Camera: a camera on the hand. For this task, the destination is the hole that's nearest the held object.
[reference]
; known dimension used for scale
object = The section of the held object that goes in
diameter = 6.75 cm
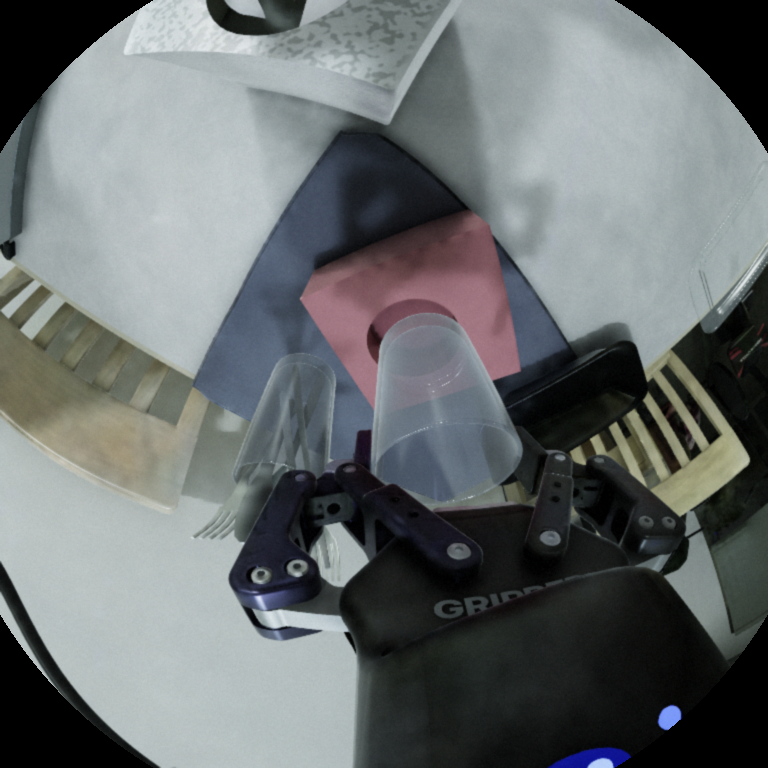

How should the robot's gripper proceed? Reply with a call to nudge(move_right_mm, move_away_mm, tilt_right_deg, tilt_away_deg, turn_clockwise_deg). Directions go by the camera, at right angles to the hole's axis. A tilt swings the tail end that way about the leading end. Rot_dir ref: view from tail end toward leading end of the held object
nudge(-6.2, -4.1, -1, 0, 0)
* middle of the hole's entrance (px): (414, 341)
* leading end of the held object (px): (424, 351)
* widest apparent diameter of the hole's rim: 94 px
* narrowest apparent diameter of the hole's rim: 77 px
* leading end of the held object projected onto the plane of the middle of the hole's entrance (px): (423, 344)
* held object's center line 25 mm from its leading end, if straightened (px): (429, 374)
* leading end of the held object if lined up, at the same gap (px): (415, 348)
